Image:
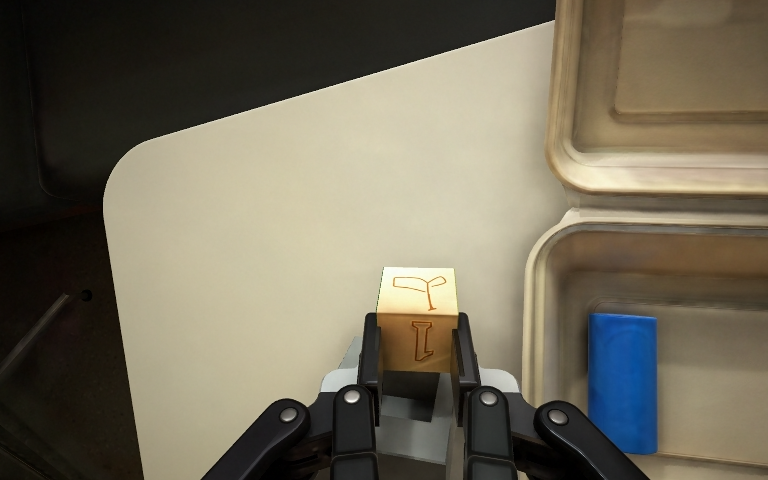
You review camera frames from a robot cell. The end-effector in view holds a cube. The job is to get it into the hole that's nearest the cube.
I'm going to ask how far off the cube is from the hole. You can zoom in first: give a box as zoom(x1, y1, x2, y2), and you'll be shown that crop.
zoom(290, 230, 540, 480)
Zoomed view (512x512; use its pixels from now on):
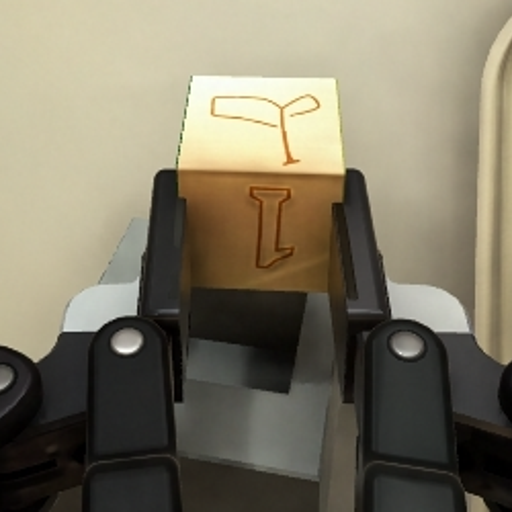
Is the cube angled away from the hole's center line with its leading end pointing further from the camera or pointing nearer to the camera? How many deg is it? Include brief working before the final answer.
If it were straight, the cube would be seen about 55° from end-on
It's seen about 46° from end-on
Its tail end leans 55 - 46 = 9° nearer to the camera, so its leading end points further from the camera
=> further, 9°
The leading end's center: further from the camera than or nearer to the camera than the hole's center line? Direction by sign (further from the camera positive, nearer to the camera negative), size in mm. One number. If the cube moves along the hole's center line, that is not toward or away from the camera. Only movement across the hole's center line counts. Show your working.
Leading end at (261, 236), hole at (226, 329)
Gap along the axis ≈ 21.3 mm
Pushed straight in, it lands at (262, 319)
Its miss has a component of 10.1 px further from the camera
Scale that way ≈ 3.22 px/mm
Offset = 10.1 / 3.22 = 3.1 mm
=> 3.1
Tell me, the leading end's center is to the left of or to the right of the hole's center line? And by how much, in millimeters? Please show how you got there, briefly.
Leading end at (261, 236), hole at (226, 329)
Gap along the axis ≈ 21.3 mm
Pushed straight in, it lands at (262, 319)
Its miss has a component of 35.2 px to the right
Scale that way ≈ 4.67 px/mm
Offset = 35.2 / 4.67 = 7.5 mm
=> right, 7.5 mm
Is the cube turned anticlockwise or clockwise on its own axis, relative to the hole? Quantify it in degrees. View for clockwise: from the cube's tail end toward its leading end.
anticlockwise, 8°
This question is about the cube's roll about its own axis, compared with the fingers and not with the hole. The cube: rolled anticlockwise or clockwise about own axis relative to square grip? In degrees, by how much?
clockwise, 3°
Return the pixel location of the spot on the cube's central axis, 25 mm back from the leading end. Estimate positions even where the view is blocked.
(261, 139)
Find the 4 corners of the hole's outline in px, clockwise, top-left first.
(175, 274), (308, 292), (288, 394), (136, 370)
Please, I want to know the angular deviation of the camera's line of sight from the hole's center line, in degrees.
49°
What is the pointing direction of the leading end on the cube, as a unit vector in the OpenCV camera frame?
[0.04, 0.87, 0.50]
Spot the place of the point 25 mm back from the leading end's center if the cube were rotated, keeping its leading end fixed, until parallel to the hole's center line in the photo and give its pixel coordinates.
(261, 129)
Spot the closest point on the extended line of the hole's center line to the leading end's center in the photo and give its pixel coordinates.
(225, 245)
